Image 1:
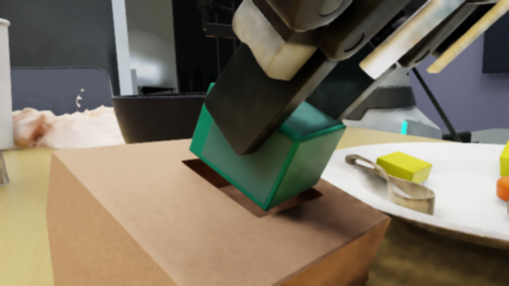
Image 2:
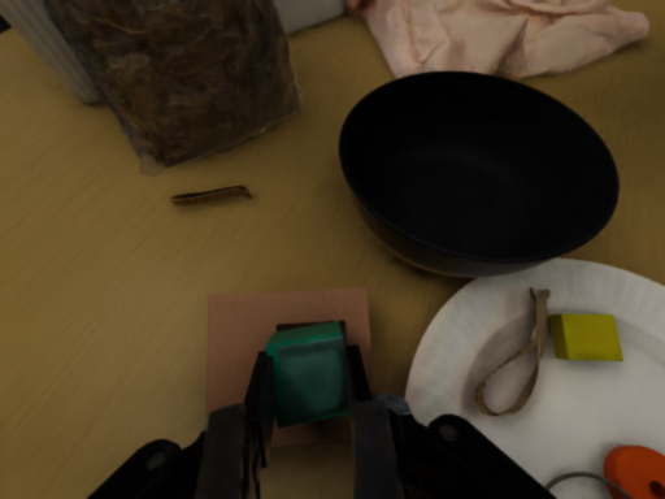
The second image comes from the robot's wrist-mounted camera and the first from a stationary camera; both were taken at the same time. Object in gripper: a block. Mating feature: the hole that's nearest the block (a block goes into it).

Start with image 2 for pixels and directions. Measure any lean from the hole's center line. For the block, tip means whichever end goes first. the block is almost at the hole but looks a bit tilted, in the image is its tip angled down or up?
its tip is angled up.
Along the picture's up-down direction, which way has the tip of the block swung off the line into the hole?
Upward
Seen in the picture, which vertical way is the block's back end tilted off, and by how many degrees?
Down, 9°
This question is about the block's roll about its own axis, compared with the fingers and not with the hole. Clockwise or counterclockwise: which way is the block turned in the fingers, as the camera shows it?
counterclockwise
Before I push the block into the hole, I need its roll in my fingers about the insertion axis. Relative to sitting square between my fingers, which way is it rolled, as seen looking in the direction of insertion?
Counterclockwise
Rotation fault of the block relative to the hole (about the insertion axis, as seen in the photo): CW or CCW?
CCW
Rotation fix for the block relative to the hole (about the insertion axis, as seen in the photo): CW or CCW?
CW
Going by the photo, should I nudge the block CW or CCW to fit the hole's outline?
Nudge it 7° CW.
